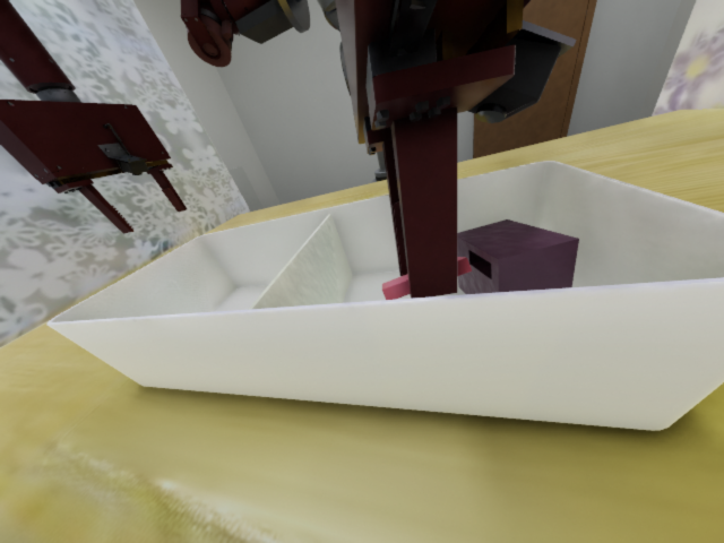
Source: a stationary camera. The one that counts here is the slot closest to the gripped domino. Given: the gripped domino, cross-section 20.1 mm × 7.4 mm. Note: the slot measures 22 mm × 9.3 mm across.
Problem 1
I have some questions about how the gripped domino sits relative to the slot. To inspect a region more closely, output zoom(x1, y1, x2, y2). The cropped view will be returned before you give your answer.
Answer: zoom(320, 160, 510, 350)
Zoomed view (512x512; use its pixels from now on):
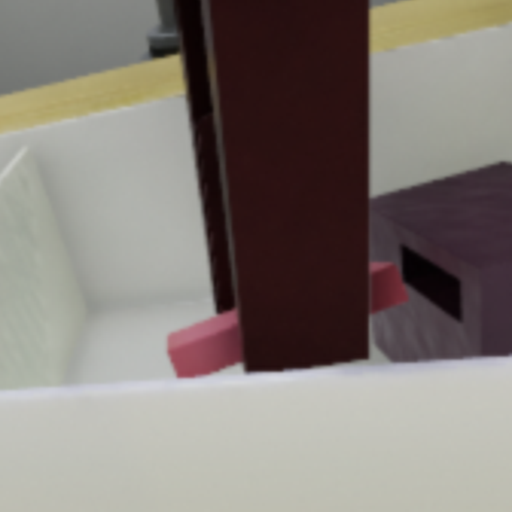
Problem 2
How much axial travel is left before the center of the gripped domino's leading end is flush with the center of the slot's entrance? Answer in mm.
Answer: 9 mm
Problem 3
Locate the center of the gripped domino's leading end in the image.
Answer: (382, 278)
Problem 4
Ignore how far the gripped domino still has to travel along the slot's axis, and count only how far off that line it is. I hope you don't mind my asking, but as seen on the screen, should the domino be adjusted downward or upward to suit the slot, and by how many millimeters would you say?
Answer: Downward, 3 mm
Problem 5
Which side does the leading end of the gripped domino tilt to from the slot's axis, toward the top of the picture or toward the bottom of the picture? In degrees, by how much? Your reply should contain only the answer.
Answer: 6° up
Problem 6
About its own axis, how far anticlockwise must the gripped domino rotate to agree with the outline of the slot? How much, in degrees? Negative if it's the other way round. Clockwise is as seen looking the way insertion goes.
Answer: -20
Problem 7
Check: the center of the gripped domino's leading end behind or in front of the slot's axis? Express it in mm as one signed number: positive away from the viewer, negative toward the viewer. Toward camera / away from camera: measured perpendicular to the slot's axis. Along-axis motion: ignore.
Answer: -1
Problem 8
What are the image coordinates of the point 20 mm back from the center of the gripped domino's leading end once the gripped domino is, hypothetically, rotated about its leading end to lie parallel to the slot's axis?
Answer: (284, 304)
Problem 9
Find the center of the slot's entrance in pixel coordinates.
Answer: (429, 280)
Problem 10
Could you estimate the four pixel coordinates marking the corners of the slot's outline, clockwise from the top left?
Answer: (400, 242), (460, 280), (462, 324), (403, 281)
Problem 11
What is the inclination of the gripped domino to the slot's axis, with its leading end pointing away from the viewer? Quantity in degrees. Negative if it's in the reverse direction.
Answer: -4
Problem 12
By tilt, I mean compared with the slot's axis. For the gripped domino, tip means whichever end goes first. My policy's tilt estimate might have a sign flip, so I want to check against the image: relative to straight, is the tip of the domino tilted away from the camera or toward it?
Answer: The tip is tilted toward the camera.
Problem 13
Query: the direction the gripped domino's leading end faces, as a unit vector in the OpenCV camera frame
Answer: [0.92, -0.37, -0.12]
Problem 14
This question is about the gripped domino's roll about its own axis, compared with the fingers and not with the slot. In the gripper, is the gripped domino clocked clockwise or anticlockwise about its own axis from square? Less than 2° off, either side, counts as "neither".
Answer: Anticlockwise
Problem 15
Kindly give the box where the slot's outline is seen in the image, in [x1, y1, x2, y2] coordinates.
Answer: [400, 242, 462, 324]
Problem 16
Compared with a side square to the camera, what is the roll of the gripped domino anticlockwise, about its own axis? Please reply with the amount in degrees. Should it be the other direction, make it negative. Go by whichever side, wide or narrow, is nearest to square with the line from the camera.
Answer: -11
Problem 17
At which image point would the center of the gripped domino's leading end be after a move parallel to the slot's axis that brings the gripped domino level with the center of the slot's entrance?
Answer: (427, 266)
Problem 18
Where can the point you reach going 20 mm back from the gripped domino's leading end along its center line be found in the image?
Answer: (287, 314)
